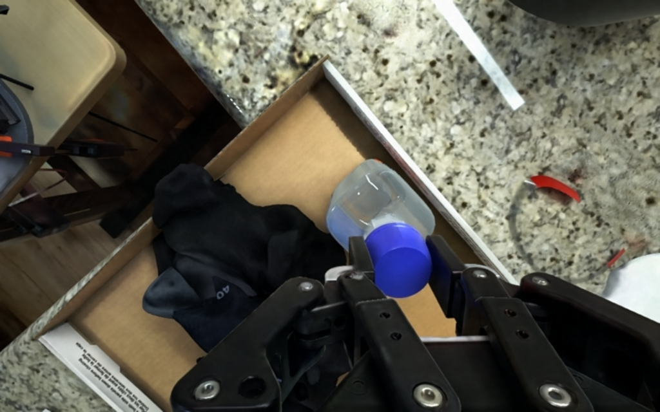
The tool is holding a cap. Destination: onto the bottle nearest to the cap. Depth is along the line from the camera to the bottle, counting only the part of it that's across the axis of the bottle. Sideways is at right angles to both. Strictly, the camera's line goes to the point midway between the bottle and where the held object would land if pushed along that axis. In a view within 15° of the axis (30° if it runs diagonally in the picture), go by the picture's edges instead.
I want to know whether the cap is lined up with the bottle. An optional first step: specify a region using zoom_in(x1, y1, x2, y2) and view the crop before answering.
zoom_in(320, 190, 440, 310)
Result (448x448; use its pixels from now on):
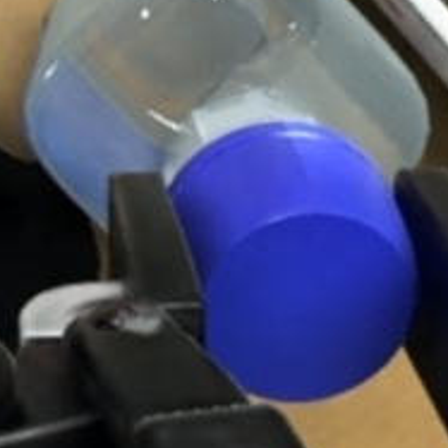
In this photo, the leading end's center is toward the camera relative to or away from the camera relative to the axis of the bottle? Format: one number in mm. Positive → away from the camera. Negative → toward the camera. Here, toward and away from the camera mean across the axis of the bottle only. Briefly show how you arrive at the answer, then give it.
Leading end at (271, 228), bottle at (261, 201)
Gap along the axis ≈ 14.0 mm
Pushed straight on, it lands at (258, 199)
Its miss has a component of 3.0 px toward the camera
Scale that way ≈ 6.75 px/mm
Offset = 3.0 / 6.75 = 0.4 mm
Final answer: -0.4
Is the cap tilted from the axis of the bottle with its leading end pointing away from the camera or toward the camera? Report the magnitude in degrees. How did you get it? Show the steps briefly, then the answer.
Leading end at (271, 228)
20 mm back along its center line: (305, 303)
If it were straight, that would be at (294, 279)
The difference has a component of 26.6 px away from the camera
At about 8.11 px/mm, that's 26.6 / 8.11 = 3.3 mm
Its back end leans asin(3.3 / 20) = 9° that way, so its leading end points toward the camera
Final answer: 9° toward
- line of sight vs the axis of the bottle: 18°
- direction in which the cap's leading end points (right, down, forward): [-0.03, -0.32, 0.95]
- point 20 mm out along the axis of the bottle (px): (281, 245)
